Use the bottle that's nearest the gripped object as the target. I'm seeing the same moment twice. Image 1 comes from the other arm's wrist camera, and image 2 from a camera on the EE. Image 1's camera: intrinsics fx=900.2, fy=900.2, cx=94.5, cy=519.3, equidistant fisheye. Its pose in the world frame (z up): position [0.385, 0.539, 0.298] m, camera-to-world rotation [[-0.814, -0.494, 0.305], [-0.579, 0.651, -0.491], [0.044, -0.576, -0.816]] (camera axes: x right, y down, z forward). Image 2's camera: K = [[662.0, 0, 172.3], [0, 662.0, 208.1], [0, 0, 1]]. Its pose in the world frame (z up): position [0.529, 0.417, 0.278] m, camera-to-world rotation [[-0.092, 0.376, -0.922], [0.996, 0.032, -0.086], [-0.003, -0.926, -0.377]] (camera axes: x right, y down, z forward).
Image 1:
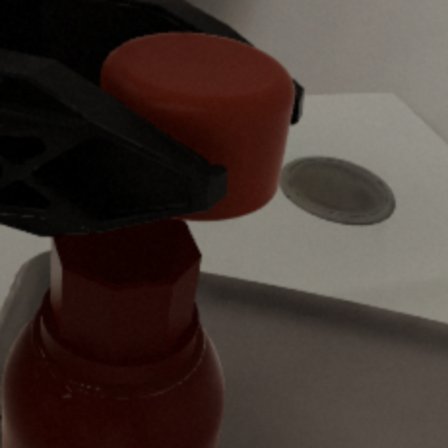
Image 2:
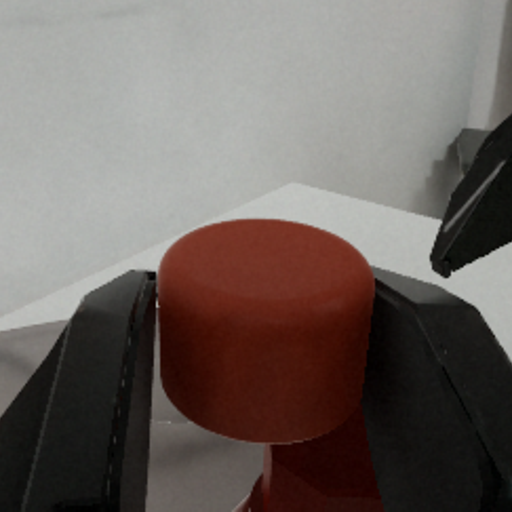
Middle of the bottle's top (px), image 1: x=127, y=244
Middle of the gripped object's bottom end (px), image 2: x=259, y=373
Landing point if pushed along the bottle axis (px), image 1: x=182, y=214

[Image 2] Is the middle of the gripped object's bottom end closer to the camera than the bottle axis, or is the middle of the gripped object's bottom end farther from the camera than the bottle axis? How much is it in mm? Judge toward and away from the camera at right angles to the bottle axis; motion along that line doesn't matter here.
Farther, 0.6 mm
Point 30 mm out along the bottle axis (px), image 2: x=367, y=261

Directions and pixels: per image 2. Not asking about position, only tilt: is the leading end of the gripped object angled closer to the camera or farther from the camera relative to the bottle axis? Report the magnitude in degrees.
Farther, 1 degree

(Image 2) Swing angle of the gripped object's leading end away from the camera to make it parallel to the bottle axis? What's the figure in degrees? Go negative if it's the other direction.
-1
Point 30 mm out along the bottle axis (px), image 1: x=141, y=83
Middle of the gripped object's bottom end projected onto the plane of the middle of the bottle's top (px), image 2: x=257, y=420
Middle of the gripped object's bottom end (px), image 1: x=188, y=171
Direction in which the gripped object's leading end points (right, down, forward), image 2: [0.02, 0.92, 0.40]
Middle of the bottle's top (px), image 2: x=346, y=437
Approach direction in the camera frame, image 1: [-0.04, 0.58, 0.82]
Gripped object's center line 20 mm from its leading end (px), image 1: x=200, y=65
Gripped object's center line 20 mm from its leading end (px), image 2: x=264, y=257
